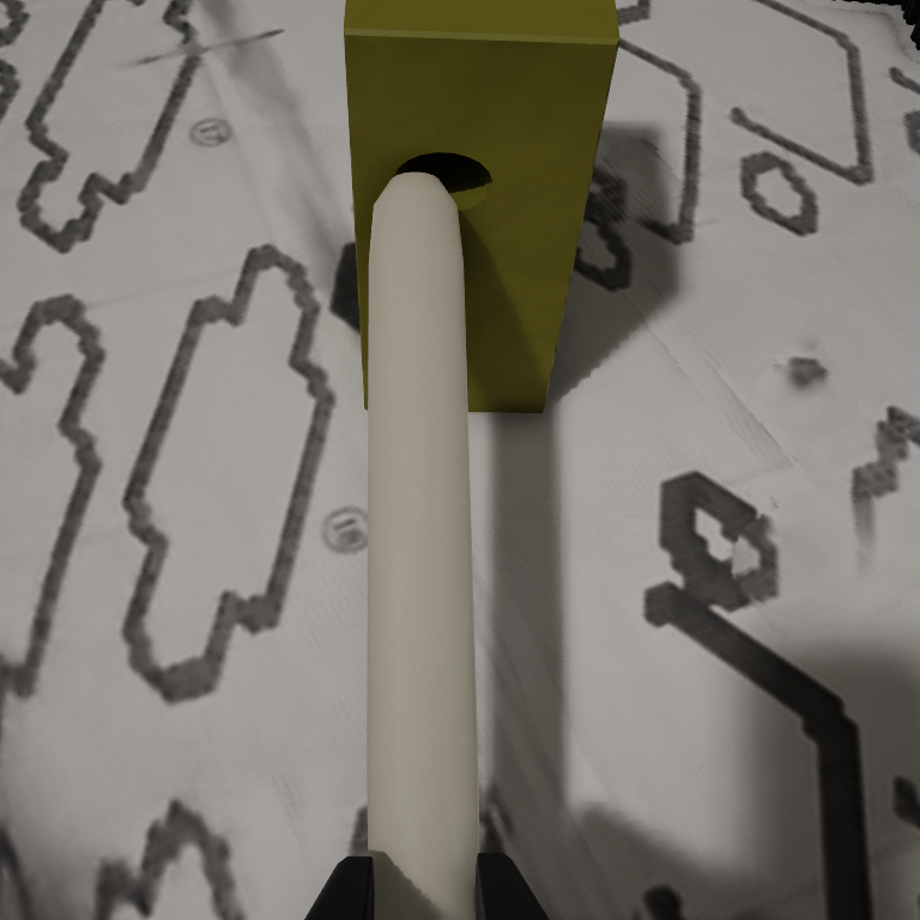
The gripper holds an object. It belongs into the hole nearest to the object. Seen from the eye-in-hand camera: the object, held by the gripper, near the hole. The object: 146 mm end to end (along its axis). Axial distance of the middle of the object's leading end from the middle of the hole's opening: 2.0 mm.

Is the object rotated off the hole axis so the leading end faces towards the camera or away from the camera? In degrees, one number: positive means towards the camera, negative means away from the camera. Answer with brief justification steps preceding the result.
Leading end at (415, 183)
50 mm back along its center line: (420, 537)
If it were straight, that would be at (407, 508)
The difference has a component of 33.5 px away from the camera
At about 4.19 px/mm, that's 33.5 / 4.19 = 8.0 mm
Its tail end leans asin(8.0 / 50) = 9° that way, so its leading end points towards the camera
Final answer: 9

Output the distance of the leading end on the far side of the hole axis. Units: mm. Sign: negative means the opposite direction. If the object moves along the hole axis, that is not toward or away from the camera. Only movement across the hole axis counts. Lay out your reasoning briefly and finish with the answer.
Leading end at (415, 183), hole at (442, 183)
Gap along the axis ≈ 2.0 mm
Pushed straight in, it lands at (415, 173)
Its miss has a component of 9.2 px towards the camera
Scale that way ≈ 5.54 px/mm
Offset = 9.2 / 5.54 = 1.7 mm
Final answer: -1.7

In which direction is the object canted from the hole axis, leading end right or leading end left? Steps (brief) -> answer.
Leading end at (415, 183)
50 mm back along its center line: (420, 537)
If it were straight, that would be at (407, 508)
The difference has a component of 12.4 px right
At about 8.87 px/mm, that's 12.4 / 8.87 = 1.4 mm
Its tail end leans asin(1.4 / 50) = 2° that way, so its leading end points left
Final answer: Left

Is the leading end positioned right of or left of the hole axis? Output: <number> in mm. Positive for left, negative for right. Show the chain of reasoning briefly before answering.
Leading end at (415, 183), hole at (442, 183)
Gap along the axis ≈ 2.0 mm
Pushed straight in, it lands at (415, 173)
Its miss has a component of 27.6 px left
Scale that way ≈ 7.34 px/mm
Offset = 27.6 / 7.34 = 3.8 mm
Final answer: 3.8

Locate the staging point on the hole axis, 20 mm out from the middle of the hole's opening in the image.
(442, 295)

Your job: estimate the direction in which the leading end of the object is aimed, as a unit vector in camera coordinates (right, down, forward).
[-0.03, -0.92, 0.38]

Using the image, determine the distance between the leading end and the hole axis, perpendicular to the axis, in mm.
4.1
